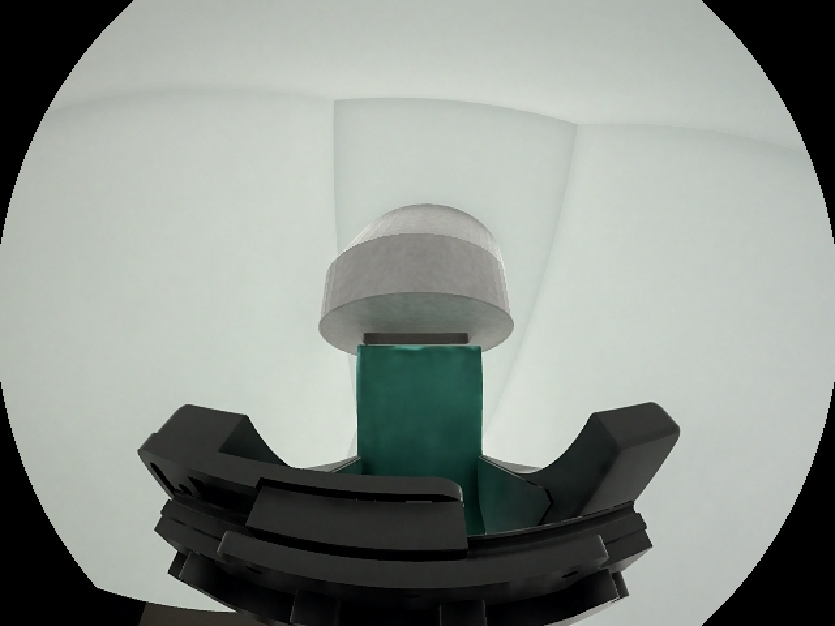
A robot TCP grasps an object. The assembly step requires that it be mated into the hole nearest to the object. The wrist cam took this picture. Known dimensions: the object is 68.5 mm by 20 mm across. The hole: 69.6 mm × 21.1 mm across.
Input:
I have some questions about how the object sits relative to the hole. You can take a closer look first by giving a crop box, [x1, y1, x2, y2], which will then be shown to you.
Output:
[300, 290, 550, 540]
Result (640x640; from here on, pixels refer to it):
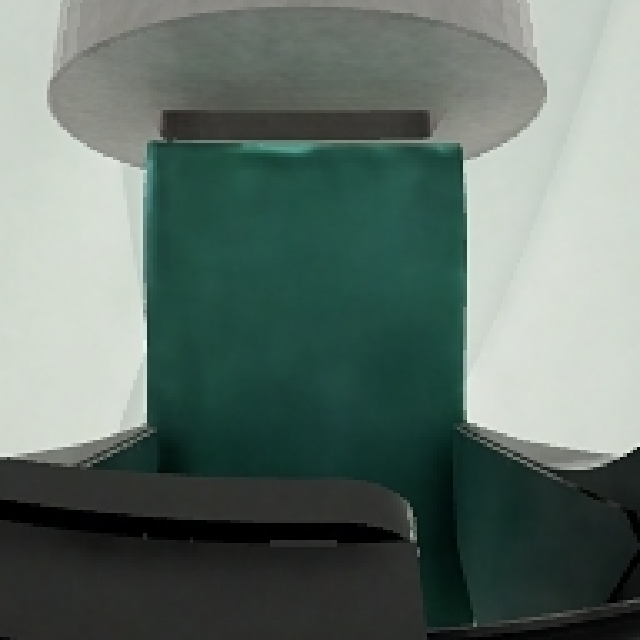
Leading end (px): [304, 155]
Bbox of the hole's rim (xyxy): [148, 110, 446, 139]
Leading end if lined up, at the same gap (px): [297, 168]
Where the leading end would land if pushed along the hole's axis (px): [303, 111]
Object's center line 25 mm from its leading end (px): [304, 265]

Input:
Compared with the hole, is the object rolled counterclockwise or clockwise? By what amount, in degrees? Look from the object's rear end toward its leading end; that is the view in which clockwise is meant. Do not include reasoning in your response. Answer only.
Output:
0.2° counterclockwise

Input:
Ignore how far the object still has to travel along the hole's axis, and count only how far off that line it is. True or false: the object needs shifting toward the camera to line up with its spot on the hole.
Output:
False

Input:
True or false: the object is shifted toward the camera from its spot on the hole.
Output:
True

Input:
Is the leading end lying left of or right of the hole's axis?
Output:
Right
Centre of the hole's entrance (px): [297, 126]
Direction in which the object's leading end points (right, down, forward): [0.00, -0.92, 0.40]
